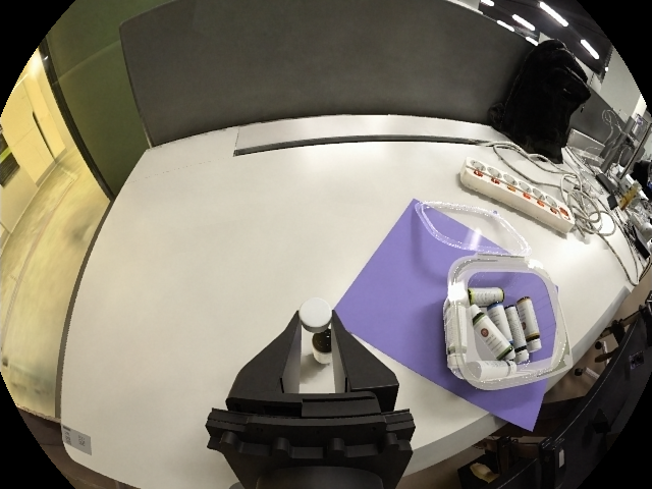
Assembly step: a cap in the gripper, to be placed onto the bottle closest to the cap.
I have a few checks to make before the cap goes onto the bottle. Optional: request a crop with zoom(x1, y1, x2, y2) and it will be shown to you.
zoom(270, 270, 380, 380)
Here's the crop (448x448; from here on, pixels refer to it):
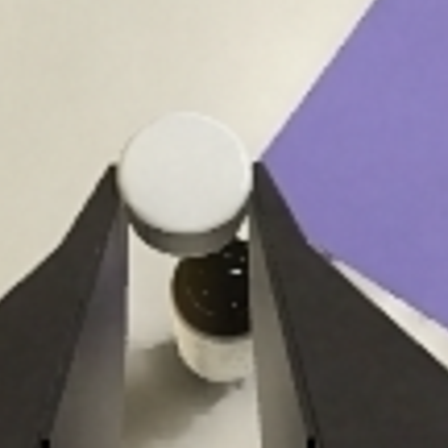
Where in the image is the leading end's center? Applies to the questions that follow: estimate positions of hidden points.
[186, 199]
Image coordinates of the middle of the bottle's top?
[225, 274]
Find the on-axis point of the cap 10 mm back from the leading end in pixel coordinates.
[184, 178]
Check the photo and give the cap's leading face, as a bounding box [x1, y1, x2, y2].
[123, 142, 249, 258]
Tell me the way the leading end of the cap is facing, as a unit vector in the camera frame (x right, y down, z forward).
[-0.01, 0.60, 0.80]
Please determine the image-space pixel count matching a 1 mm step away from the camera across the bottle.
4.6
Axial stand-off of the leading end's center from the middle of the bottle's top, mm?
Hard to tell at this size: roughly 22 to 44 mm. A closer look would help.
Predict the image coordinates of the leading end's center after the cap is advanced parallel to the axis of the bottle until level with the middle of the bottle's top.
[191, 264]
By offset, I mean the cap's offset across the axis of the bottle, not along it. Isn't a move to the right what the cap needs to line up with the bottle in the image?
Yes
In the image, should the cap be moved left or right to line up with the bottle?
Right
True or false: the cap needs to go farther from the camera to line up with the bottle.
False
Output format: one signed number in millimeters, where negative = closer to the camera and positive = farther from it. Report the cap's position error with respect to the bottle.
2.3
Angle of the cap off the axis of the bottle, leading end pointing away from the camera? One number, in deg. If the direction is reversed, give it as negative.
0
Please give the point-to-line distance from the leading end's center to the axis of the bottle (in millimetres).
7.4 mm
